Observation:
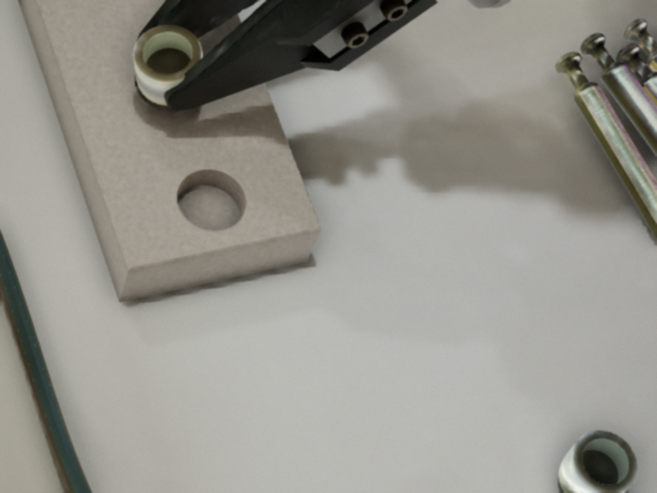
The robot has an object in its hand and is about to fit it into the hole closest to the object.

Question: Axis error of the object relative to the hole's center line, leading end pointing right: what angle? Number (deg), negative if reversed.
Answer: 11
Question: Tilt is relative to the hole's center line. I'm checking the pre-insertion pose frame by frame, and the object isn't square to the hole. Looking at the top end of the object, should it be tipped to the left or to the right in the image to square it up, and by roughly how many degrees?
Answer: To the right, about 11°
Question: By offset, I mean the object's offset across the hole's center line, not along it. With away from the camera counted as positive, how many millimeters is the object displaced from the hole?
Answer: -4.5 mm
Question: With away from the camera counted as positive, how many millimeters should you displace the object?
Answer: 4.5 mm
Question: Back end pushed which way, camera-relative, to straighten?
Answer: Away from the camera.
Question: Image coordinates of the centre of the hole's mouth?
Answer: (168, 82)
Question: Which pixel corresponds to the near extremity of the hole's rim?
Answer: (160, 109)
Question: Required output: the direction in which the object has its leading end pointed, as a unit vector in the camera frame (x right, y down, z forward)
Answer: [-0.02, 0.45, 0.89]
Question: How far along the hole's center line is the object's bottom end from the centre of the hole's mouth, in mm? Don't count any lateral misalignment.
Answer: 7.1 mm
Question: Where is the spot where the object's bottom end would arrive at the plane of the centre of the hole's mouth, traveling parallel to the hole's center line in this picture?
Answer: (165, 98)
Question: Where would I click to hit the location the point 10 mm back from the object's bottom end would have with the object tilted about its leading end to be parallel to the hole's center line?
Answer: (177, 56)
